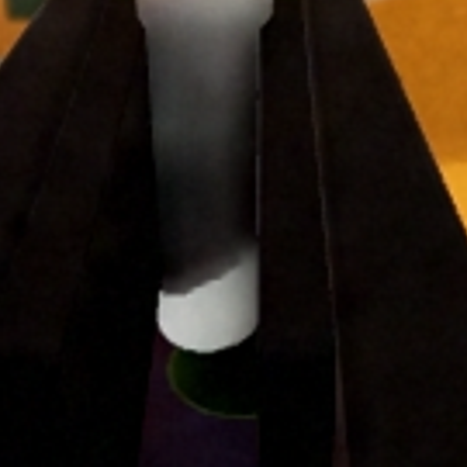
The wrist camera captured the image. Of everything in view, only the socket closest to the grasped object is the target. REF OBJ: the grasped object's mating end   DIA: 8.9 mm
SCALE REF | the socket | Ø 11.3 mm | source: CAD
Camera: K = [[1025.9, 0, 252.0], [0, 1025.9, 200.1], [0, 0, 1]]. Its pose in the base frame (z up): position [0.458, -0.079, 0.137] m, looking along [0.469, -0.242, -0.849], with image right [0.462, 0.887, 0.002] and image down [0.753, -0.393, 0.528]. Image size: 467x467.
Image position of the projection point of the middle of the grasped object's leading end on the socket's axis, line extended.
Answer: x=240, y=340
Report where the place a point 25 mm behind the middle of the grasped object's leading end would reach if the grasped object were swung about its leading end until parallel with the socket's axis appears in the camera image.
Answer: x=201, y=52
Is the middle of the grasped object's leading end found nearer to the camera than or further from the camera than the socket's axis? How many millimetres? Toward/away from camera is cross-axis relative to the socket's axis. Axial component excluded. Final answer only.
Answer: further, 1.5 mm
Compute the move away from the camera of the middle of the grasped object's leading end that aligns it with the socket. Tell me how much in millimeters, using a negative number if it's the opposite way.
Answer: -1.5
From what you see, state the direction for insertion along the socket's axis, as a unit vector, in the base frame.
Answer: [0.88, -0.47, 0.00]
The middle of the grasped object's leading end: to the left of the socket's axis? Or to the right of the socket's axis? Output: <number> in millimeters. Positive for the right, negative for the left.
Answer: -2.7
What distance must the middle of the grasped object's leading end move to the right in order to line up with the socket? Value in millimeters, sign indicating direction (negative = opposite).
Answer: 2.7
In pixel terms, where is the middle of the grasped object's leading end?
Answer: x=208, y=329
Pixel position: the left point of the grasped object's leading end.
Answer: x=158, y=330
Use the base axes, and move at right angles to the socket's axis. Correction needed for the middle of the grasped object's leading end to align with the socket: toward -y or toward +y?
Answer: +y
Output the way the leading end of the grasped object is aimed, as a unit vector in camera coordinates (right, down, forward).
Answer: [-0.02, 0.84, 0.55]
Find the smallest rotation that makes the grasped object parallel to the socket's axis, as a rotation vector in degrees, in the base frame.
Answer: [-1, -1, 1]
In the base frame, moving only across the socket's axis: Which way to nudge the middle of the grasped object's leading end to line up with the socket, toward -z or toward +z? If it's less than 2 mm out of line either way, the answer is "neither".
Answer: neither
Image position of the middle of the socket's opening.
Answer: x=240, y=366
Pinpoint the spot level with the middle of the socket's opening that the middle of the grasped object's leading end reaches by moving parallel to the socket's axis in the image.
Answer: x=208, y=355
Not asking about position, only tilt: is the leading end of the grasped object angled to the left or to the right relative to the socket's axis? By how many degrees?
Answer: left, 1°
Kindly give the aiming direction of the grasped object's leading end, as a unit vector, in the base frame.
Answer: [0.88, -0.48, -0.03]
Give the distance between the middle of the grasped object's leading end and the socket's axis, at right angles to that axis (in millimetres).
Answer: 3.1 mm
